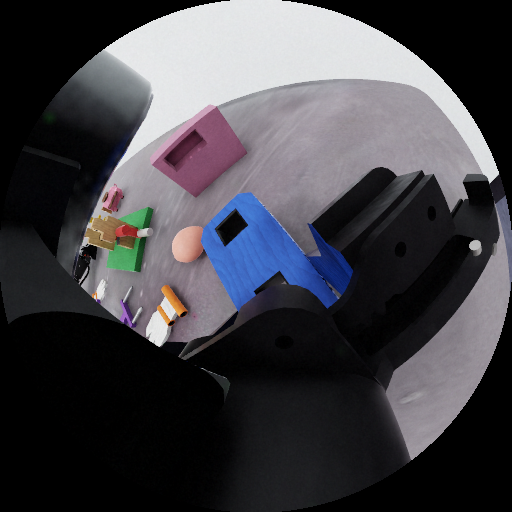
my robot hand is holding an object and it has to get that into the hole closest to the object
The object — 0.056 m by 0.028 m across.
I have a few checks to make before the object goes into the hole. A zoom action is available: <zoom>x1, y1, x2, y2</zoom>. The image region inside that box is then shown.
<zoom>140, 80, 360, 300</zoom>
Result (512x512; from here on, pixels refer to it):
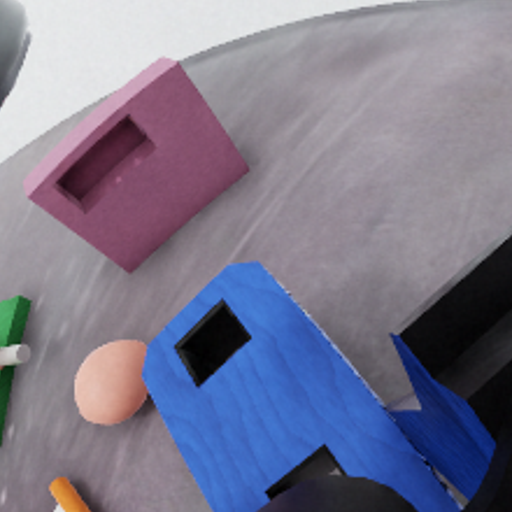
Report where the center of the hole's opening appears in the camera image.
(105, 165)
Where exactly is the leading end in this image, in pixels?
(208, 319)
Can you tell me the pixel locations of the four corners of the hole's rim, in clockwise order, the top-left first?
(51, 186), (128, 113), (158, 147), (86, 214)
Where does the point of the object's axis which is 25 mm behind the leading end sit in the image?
(241, 367)
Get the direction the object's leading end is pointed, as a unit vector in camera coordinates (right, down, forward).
[-0.52, -0.75, 0.40]
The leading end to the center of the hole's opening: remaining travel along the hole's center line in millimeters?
Can't tell exactly from this far: probably 122 to 148 mm. A closer look would settle it.
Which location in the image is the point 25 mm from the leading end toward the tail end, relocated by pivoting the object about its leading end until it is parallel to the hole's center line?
(242, 366)
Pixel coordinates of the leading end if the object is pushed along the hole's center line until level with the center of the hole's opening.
(107, 178)
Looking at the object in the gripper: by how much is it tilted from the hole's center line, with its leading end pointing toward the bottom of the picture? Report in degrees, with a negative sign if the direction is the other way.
0.0
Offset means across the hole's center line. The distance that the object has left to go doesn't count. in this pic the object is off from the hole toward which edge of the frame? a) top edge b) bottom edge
b
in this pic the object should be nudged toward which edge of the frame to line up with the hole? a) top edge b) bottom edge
a
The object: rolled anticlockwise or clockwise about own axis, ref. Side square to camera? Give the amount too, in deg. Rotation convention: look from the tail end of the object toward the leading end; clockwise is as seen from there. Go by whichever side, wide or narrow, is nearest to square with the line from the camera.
Anticlockwise, 15.3°
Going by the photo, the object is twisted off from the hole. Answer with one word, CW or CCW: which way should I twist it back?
CW
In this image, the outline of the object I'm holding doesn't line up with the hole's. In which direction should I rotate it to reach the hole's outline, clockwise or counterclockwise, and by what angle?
Clockwise, 5.3°.
